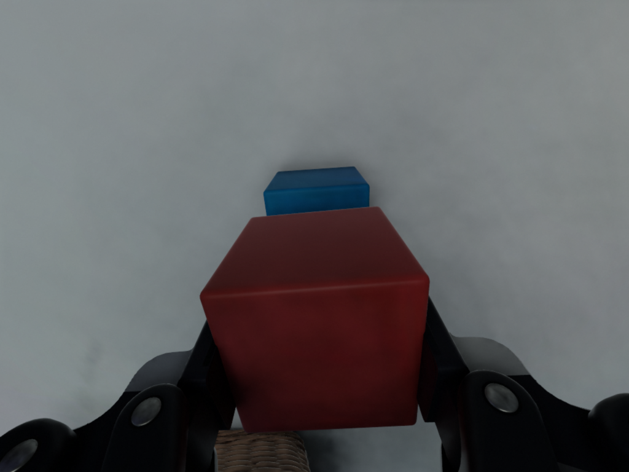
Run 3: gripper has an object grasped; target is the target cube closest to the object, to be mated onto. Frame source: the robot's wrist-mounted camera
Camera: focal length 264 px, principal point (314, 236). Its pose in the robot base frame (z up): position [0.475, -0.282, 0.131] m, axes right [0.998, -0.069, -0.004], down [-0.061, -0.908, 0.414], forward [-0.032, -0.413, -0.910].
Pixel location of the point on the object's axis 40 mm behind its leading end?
(321, 341)

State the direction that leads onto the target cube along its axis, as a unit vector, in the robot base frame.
[0.00, 0.00, -1.00]

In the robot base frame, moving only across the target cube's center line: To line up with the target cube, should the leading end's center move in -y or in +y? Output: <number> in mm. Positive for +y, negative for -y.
2.3

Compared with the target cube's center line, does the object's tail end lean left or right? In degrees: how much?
0°

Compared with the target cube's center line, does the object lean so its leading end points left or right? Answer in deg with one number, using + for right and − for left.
0

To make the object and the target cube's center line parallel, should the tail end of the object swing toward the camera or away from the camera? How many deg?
0°

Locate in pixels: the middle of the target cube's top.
(319, 236)

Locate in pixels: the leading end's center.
(320, 266)

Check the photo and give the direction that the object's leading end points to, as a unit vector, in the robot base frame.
[0.01, -0.01, -1.00]

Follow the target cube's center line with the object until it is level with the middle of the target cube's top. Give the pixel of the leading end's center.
(319, 241)

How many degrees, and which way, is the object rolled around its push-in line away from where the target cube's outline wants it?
2° counterclockwise.

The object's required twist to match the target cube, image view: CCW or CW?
CW

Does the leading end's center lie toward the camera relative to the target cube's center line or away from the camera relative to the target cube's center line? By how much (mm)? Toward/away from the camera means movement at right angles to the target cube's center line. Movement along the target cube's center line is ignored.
away, 2.3 mm

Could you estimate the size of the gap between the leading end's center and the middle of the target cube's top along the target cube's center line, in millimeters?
24.9 mm

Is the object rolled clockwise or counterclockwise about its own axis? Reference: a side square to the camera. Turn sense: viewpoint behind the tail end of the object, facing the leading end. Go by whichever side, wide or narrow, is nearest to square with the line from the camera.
counterclockwise

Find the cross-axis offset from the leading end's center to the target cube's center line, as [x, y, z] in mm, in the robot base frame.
[0.1, 2.3, 0.0]

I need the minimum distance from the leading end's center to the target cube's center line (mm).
2.3 mm
